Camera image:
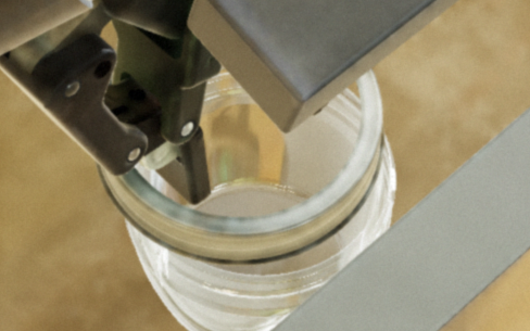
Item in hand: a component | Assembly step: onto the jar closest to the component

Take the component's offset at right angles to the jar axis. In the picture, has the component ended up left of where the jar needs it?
Yes

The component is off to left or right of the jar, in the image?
Left

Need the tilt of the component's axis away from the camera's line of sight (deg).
30°

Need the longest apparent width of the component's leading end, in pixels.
291 px

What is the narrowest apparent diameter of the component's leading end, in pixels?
251 px

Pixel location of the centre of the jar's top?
(259, 166)

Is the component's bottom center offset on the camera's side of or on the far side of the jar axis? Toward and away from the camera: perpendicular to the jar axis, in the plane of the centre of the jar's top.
Camera's side

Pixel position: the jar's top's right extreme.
(393, 173)

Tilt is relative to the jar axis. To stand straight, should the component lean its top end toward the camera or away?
away

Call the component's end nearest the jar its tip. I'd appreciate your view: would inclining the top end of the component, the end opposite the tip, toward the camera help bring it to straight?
No

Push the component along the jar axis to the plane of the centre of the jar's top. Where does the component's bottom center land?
(237, 172)

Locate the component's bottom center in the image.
(238, 136)

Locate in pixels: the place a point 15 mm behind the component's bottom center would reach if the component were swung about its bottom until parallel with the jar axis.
(239, 109)

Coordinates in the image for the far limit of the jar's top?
(265, 57)

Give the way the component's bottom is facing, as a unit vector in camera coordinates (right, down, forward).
[-0.04, 0.47, 0.88]
